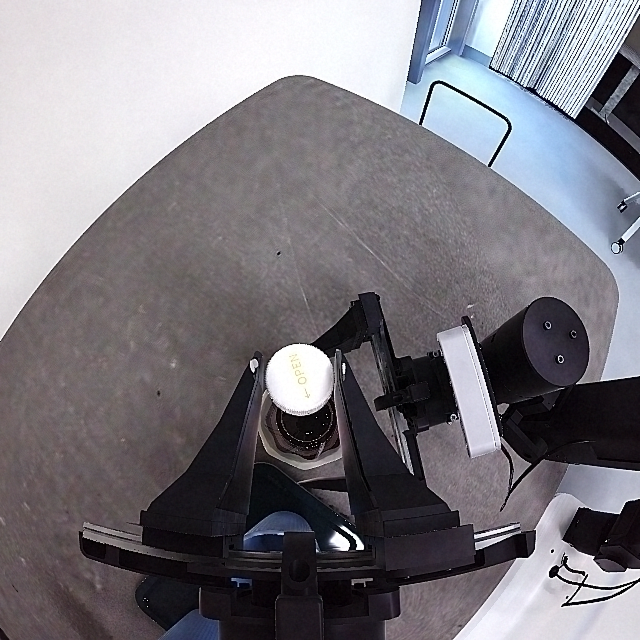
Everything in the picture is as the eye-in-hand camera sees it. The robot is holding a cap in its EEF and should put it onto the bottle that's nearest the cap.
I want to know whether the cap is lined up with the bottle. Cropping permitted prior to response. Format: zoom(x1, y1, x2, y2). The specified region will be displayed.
zoom(200, 300, 400, 500)
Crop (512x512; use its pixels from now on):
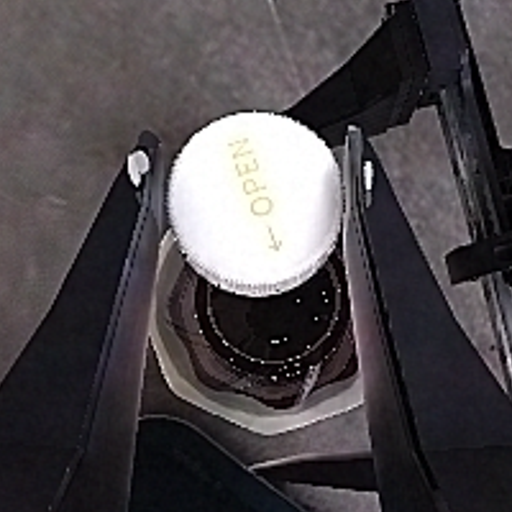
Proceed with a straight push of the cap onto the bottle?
Not yet. Swing the cap's top 4° down in the image, pivoting on its bottom. Shift the cap 3 mm right and 15 mm down in the image. Then guide it straight on.
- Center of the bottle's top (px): (273, 296)
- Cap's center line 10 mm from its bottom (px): (255, 202)
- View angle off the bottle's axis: 2°
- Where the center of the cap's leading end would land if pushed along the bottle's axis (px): (256, 216)
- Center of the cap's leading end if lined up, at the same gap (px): (273, 296)
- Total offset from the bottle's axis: 15 mm
